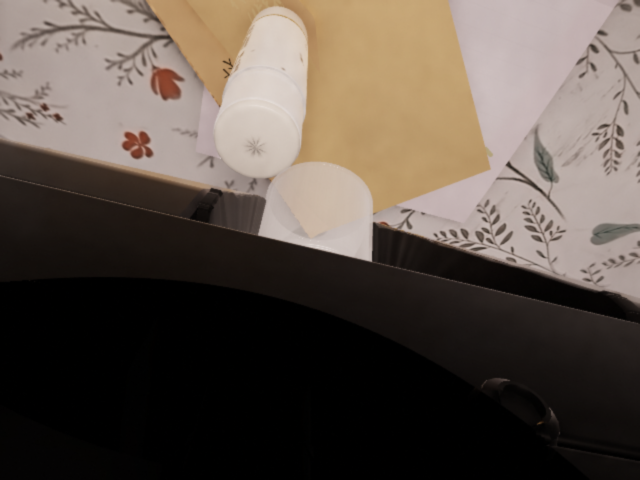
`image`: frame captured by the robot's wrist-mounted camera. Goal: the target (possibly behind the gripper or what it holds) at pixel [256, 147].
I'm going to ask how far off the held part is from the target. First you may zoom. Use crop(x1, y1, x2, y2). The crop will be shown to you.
crop(170, 50, 440, 320)
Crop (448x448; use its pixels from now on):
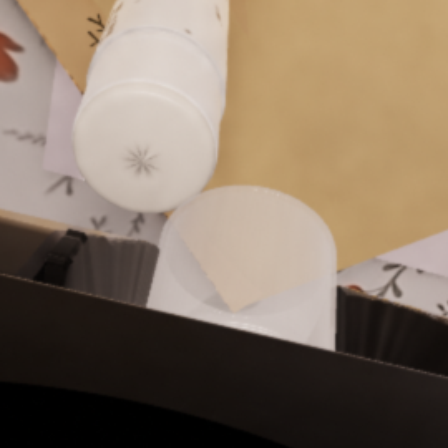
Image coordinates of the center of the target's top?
(142, 161)
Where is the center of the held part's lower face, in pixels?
(247, 257)
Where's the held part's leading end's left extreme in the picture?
(159, 243)
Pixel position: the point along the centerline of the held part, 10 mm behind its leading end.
(241, 305)
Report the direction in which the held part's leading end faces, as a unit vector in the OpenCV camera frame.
[0.08, -0.73, 0.68]
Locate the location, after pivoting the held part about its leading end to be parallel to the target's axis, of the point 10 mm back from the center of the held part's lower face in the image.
(248, 301)
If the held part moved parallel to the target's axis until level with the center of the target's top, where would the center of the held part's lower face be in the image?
(246, 199)
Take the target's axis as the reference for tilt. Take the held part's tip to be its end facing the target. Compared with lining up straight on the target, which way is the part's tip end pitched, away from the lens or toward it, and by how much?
Toward the lens, 5°
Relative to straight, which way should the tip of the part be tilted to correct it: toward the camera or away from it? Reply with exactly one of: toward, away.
away
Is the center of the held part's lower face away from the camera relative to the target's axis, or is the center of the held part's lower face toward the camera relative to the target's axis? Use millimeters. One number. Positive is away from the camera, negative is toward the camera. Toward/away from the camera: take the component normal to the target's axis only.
4.9
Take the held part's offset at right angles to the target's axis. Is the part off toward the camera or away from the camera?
away from the camera
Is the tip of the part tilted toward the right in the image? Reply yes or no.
yes
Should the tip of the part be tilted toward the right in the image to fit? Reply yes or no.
no
